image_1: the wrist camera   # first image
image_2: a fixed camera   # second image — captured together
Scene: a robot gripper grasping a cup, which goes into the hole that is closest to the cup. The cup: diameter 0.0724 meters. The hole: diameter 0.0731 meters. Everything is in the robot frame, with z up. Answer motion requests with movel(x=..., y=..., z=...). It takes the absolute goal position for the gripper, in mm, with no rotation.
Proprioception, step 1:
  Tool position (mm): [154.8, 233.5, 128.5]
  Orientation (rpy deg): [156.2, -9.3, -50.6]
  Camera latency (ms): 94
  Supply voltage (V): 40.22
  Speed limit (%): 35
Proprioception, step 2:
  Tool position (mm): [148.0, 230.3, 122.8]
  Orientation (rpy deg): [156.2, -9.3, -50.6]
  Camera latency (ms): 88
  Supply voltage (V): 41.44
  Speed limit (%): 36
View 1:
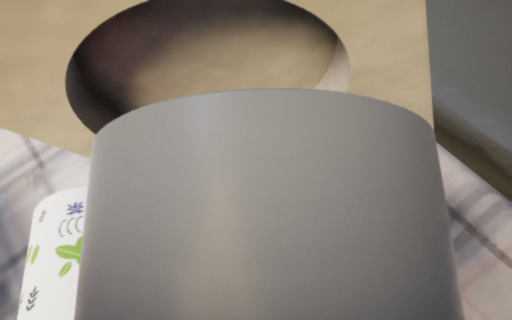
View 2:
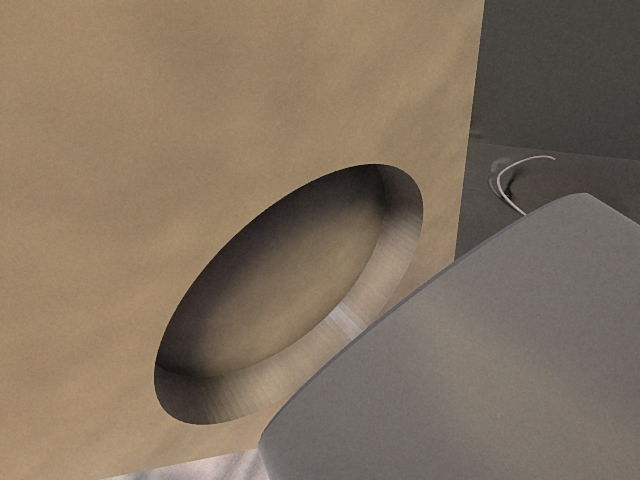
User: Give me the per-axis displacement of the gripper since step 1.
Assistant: [-6.8, -3.2, -5.7]
